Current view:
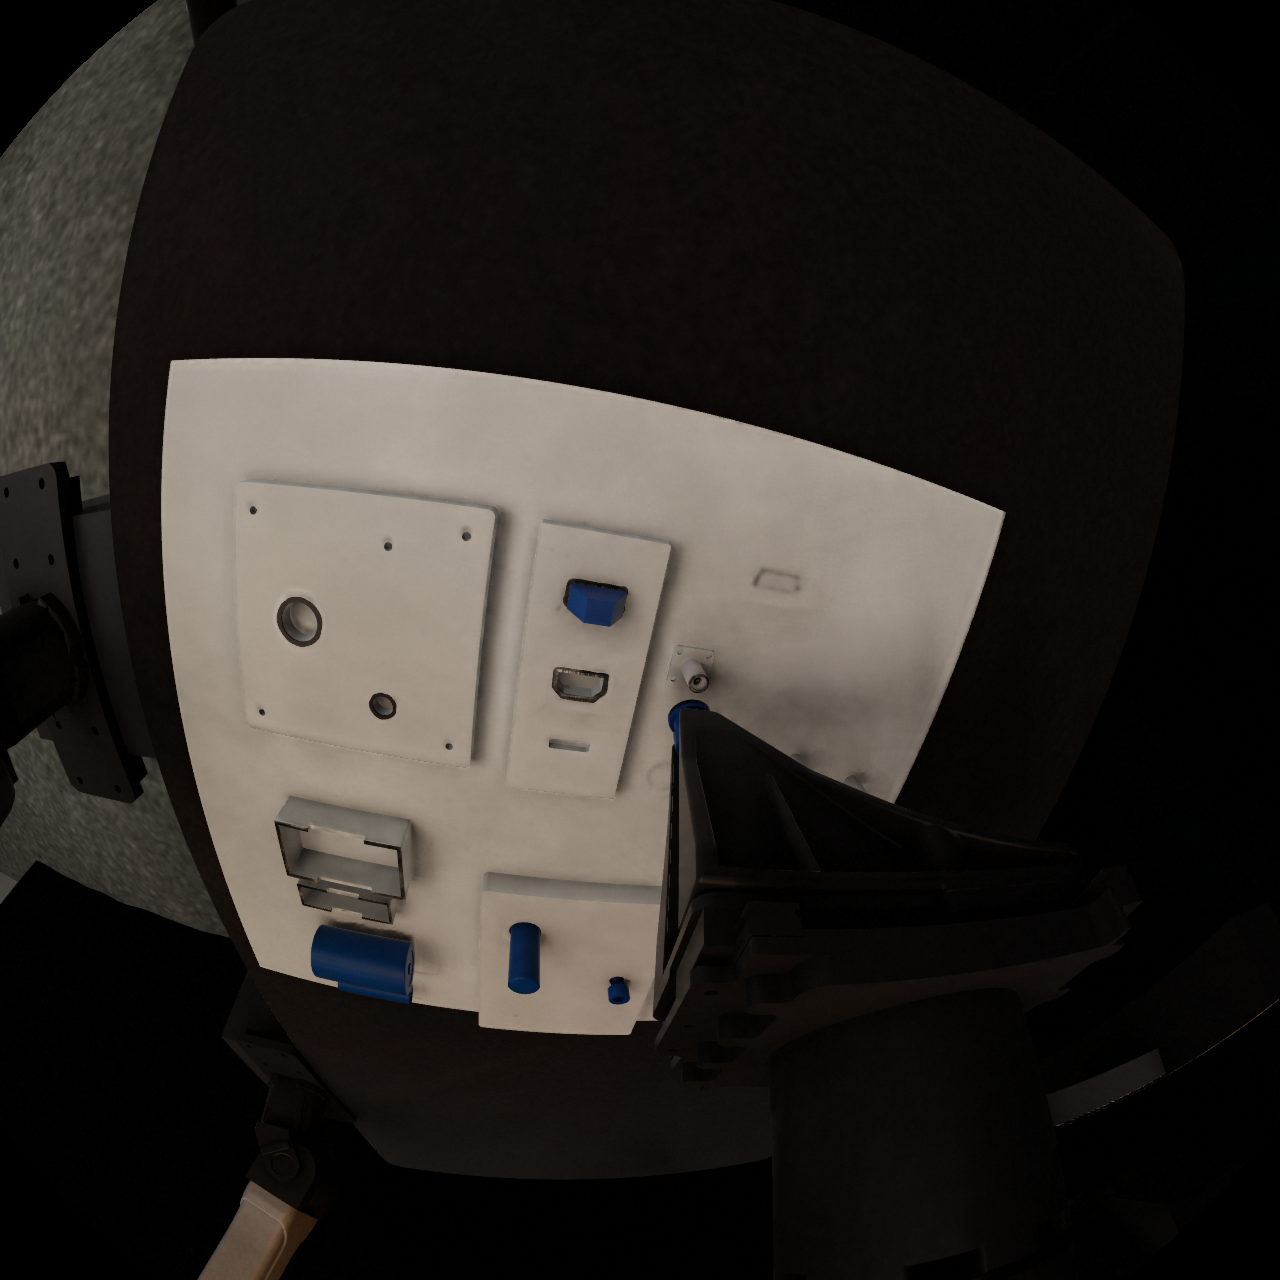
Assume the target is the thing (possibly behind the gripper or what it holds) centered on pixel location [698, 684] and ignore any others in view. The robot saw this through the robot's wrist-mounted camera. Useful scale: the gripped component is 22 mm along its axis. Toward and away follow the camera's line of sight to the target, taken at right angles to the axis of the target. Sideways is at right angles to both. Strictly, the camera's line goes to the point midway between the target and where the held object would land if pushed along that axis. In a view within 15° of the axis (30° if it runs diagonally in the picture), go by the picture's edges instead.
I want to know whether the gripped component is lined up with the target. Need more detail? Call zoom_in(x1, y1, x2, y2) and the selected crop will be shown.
zoom_in(600, 610, 740, 750)
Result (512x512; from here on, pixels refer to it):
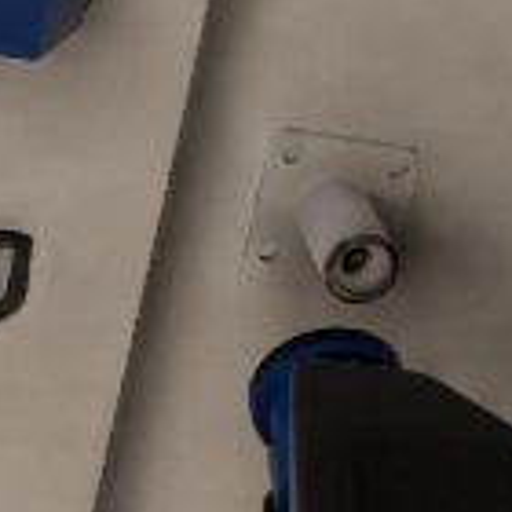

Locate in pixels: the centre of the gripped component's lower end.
[326, 385]

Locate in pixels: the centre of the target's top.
[361, 270]

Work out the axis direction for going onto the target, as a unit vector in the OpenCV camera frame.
[-0.12, -0.37, 0.92]

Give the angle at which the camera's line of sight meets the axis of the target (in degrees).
30

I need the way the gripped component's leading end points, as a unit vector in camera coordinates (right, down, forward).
[-0.09, -0.54, 0.84]

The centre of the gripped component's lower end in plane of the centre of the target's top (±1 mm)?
no

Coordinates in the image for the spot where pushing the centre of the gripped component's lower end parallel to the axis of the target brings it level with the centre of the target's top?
[261, 225]

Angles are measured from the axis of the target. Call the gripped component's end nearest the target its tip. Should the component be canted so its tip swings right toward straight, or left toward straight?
Left

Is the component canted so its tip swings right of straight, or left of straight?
Right

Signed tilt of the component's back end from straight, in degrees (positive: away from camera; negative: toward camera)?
+9°

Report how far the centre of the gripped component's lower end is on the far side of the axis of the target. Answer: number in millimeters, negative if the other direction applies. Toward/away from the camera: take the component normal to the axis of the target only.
-10.0

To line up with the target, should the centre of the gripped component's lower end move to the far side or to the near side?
far side
